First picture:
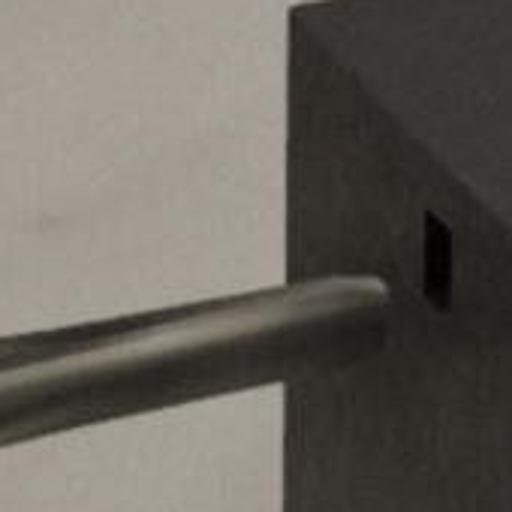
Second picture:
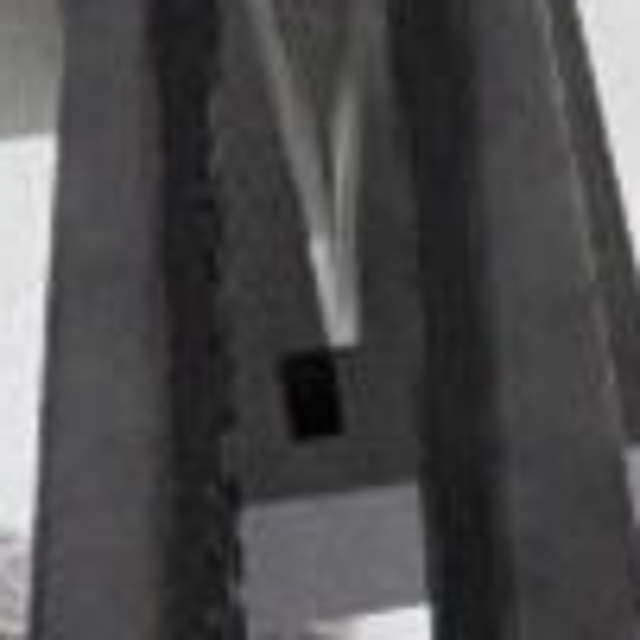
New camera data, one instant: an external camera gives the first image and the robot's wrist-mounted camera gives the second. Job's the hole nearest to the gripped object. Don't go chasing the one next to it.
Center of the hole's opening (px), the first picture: (437, 264)
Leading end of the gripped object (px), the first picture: (382, 313)
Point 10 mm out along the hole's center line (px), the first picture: (333, 286)
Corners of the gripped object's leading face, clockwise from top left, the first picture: (377, 273), (389, 287), (386, 353), (374, 338)
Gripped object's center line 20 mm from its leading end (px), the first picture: (170, 357)
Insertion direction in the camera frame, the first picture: [0.90, -0.16, 0.41]
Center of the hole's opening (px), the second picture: (309, 394)
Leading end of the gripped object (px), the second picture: (341, 314)
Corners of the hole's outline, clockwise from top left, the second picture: (275, 355), (331, 347), (344, 434), (287, 442)
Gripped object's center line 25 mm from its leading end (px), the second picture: (328, 186)
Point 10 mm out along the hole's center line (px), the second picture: (301, 352)
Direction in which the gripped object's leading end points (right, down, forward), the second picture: [0.03, 0.58, 0.81]
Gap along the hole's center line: 3.3 mm
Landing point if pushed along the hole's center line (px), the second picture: (343, 329)
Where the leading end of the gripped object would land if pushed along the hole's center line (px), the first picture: (416, 305)

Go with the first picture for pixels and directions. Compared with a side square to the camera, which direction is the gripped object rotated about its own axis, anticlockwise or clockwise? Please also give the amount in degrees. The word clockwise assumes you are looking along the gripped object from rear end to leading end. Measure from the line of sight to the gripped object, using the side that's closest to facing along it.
35° clockwise

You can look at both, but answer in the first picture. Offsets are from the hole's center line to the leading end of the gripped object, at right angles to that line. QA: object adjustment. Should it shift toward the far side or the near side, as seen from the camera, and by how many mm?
Near side, 6.6 mm

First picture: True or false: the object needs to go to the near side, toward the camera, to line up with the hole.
True

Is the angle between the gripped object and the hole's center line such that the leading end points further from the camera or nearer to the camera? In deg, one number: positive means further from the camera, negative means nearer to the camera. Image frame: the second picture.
-1
